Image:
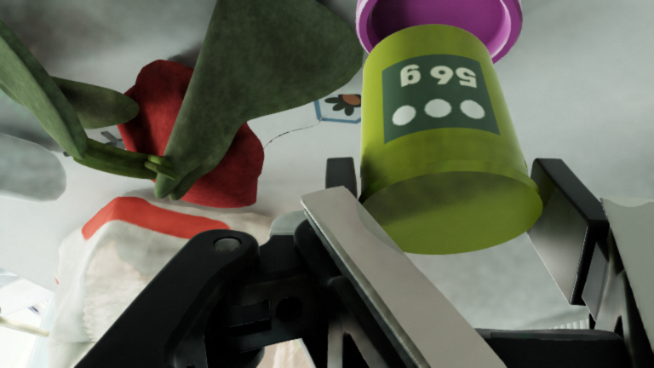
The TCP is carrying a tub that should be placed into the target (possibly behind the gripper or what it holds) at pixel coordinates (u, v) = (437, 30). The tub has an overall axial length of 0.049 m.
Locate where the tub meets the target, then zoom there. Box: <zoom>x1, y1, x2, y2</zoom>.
<zoom>210, 0, 550, 340</zoom>
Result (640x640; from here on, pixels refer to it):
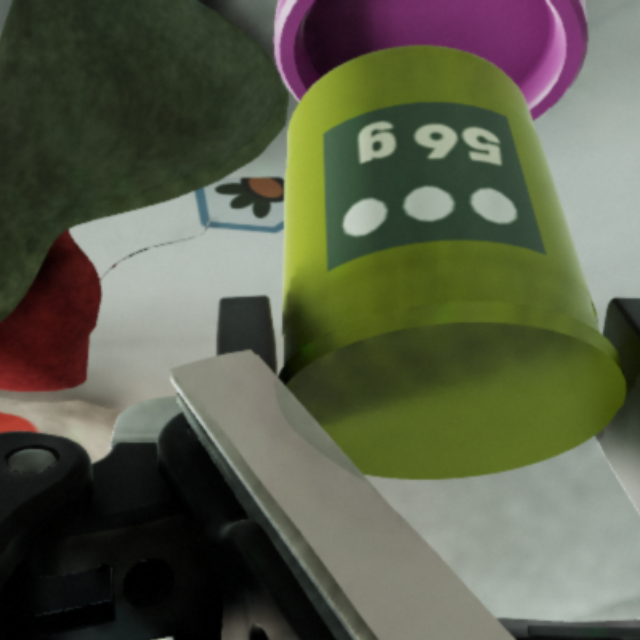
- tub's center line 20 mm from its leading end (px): (415, 232)
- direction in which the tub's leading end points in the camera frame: [0.00, -0.87, 0.50]

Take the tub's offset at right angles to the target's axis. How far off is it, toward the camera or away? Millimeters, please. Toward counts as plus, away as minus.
+1.2 mm
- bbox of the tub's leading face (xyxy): [287, 42, 527, 198]

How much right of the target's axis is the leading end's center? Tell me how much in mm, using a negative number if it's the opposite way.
-2.9

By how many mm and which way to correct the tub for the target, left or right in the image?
2.9 mm right
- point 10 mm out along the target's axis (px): (425, 105)
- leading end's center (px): (406, 127)
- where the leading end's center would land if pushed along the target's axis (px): (409, 52)
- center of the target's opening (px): (427, 57)

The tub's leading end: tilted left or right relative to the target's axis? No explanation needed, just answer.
left

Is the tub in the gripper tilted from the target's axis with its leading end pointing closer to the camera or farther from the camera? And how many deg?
1° farther
